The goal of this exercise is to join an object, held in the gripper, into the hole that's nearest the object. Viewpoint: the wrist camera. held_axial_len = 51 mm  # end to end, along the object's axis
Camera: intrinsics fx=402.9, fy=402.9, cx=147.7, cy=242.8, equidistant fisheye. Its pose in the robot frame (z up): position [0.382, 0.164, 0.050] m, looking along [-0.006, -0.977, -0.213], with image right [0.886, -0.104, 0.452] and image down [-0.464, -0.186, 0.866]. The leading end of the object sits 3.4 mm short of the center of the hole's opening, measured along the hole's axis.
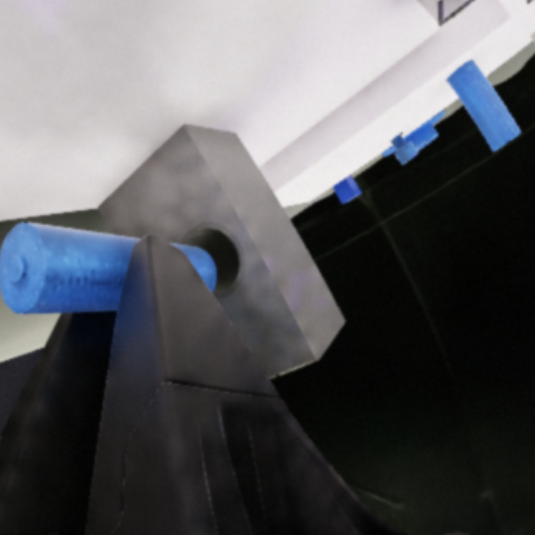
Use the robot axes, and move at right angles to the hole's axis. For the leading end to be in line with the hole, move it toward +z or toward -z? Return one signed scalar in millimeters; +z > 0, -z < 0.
-1.3

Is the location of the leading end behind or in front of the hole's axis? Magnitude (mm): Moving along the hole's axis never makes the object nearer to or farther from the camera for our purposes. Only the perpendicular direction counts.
behind, 4.1 mm

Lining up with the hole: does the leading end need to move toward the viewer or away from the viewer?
toward

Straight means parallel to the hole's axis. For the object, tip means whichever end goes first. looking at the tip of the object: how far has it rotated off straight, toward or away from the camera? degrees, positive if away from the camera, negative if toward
+5°

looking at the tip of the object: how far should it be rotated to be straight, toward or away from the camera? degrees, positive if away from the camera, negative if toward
-5°

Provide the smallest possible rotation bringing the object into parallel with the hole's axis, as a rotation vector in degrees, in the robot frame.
[9, 7, 7]

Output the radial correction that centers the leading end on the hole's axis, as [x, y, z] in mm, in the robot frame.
[3.4, 2.8, -1.3]
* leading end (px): (193, 276)
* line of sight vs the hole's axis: 33 degrees
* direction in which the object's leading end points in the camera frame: [0.63, 0.09, 0.77]
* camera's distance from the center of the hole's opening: 10.1 cm
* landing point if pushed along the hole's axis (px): (200, 273)
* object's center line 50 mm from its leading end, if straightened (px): (20, 339)
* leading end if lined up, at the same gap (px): (203, 263)
